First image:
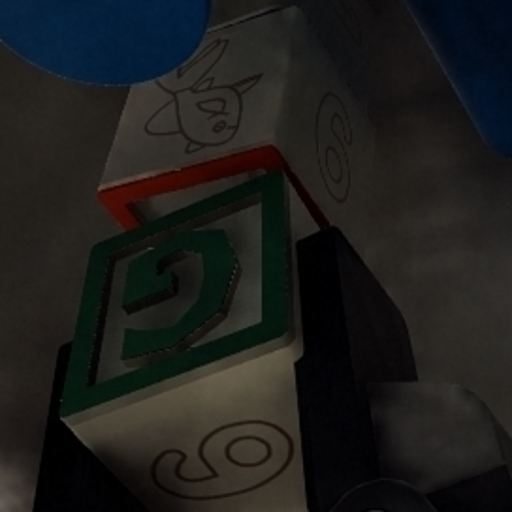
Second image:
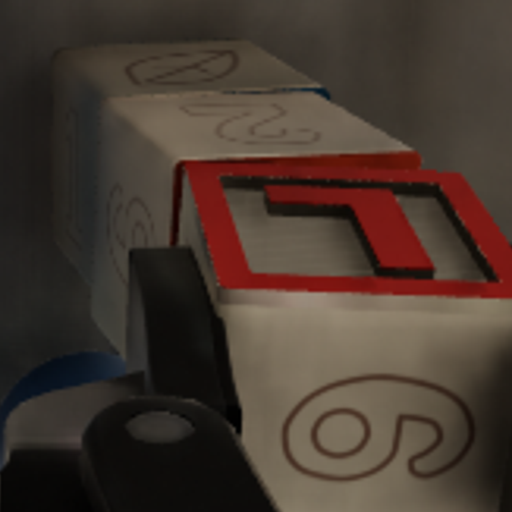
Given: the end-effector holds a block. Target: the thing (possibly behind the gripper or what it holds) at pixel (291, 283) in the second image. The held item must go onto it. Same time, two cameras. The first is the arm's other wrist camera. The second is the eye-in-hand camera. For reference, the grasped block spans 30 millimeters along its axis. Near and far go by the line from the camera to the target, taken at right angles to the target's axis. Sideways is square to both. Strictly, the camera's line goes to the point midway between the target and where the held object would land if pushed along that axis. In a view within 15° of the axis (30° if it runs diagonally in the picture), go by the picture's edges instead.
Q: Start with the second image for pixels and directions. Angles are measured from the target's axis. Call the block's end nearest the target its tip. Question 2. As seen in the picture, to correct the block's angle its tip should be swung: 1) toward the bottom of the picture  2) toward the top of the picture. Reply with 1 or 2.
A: 1
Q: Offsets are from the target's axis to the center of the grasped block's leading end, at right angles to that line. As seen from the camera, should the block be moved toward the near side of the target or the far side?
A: far
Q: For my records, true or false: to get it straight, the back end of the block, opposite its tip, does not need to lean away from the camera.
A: False
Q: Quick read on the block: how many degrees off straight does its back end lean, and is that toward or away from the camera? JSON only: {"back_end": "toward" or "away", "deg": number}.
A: {"back_end": "toward", "deg": 5}
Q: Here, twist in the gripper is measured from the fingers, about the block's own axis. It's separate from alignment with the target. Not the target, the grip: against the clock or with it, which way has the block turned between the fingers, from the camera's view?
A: with
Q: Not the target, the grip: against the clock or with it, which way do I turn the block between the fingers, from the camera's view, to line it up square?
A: against
